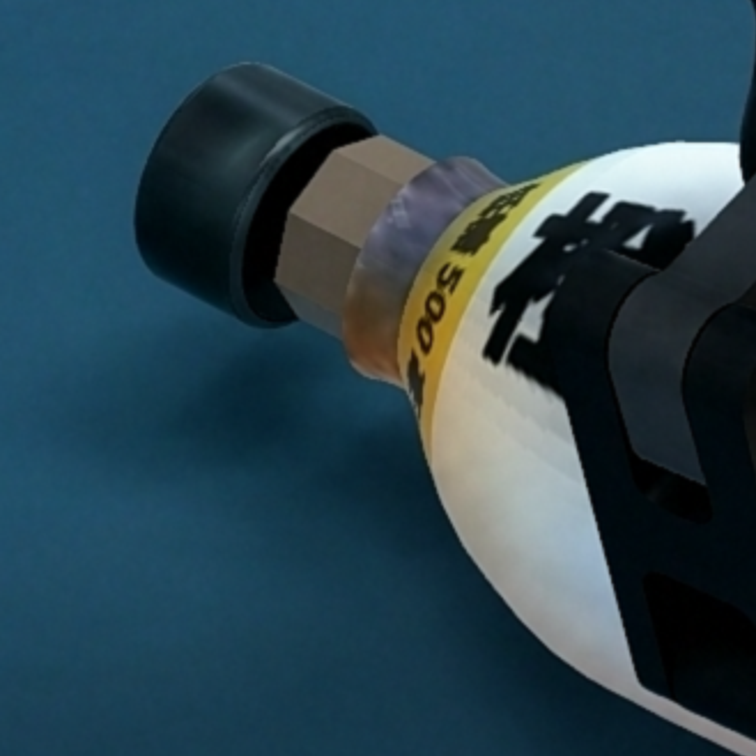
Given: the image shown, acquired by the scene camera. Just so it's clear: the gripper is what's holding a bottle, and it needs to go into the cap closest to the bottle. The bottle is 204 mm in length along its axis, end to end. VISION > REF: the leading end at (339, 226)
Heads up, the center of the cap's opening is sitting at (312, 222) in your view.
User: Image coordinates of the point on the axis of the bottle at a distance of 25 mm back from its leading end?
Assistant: (498, 308)
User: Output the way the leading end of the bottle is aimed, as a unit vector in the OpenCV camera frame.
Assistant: [-0.76, -0.40, 0.50]
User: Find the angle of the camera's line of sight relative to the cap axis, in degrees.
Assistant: 58.8°
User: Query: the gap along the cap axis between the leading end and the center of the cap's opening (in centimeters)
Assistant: 0.5 cm
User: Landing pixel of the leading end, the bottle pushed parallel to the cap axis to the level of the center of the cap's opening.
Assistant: (310, 211)
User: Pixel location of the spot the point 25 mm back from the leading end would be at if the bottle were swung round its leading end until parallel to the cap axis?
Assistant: (498, 307)
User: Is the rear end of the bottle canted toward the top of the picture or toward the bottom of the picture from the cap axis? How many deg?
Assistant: Down, 0.1°
